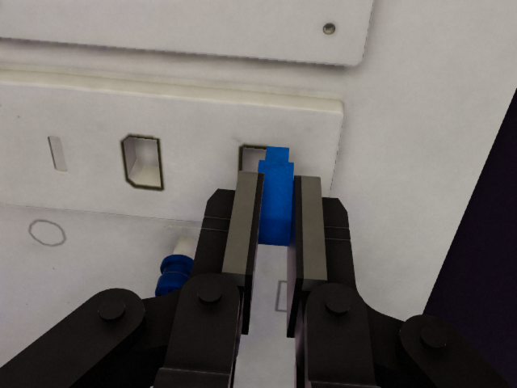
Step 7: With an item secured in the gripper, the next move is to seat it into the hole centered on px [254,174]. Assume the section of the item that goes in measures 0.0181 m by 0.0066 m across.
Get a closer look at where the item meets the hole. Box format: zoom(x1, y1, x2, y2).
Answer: zoom(150, 70, 410, 330)
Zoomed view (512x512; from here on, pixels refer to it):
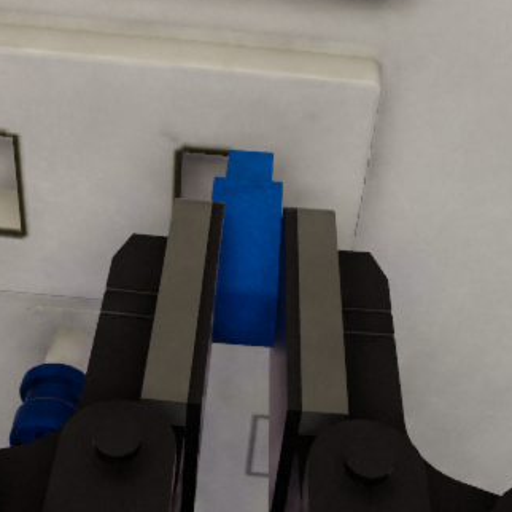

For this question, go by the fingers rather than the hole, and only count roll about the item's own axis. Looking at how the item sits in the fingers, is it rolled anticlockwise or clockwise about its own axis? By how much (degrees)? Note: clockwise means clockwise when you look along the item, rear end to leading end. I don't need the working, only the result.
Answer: 3.2 degrees anticlockwise

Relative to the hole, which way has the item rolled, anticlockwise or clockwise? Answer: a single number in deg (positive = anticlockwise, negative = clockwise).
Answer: 2.6

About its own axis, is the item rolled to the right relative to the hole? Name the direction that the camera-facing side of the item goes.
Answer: no

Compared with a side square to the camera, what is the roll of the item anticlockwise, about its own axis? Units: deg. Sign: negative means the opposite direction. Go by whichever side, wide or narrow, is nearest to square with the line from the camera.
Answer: 1.9

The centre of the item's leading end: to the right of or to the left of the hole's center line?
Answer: right

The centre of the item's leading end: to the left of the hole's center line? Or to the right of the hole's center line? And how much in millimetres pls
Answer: 6.9 mm right

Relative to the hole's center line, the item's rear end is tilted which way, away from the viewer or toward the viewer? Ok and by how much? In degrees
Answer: 0.3 degrees toward

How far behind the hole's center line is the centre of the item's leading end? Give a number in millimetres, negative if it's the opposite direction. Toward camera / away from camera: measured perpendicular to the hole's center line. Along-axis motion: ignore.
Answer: -12.0

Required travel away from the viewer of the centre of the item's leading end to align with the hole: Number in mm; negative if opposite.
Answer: 12.0
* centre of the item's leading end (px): (249, 199)
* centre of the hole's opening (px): (205, 204)
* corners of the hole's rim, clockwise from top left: (181, 152), (234, 156), (227, 252), (178, 248)
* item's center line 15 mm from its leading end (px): (244, 265)
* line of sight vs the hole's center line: 38.5 degrees
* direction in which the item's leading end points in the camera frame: [0.07, -0.64, 0.76]
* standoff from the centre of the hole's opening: 12.8 mm
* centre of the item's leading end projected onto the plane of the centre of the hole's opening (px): (253, 149)
